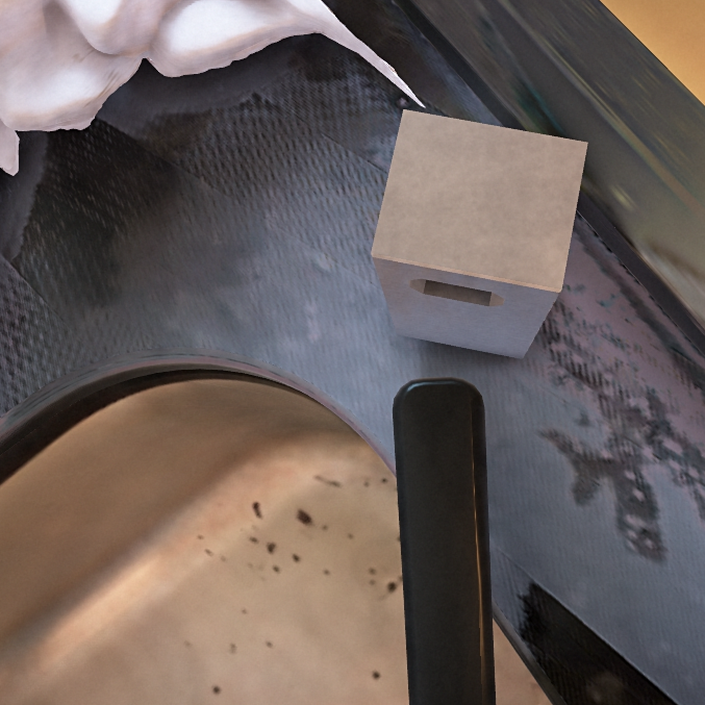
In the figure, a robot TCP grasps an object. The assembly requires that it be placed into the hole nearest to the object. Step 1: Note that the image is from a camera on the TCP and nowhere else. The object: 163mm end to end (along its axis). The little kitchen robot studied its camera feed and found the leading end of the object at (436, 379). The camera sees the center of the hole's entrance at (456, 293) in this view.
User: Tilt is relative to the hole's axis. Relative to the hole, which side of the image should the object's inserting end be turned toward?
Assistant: Right
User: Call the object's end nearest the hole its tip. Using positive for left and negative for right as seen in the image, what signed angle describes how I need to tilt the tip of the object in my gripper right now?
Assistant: -14°
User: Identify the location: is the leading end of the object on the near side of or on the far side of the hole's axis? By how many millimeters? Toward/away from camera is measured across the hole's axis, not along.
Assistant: 0 mm
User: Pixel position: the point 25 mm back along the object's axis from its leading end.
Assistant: (442, 510)
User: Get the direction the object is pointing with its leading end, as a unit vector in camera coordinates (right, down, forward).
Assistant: [-0.04, -0.97, 0.26]
